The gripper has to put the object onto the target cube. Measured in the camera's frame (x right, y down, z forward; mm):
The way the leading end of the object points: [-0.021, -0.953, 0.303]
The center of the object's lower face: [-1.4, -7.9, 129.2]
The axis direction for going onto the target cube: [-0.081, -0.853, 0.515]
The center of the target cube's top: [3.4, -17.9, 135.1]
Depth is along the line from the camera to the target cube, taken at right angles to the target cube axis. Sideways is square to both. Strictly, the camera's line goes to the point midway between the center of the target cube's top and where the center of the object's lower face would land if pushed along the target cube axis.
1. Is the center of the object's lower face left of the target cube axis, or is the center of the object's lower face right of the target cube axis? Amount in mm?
left, 6 mm
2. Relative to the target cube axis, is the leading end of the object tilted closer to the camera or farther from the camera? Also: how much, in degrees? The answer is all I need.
closer, 13 degrees
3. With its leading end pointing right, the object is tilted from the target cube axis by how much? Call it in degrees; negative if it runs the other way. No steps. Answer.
+4
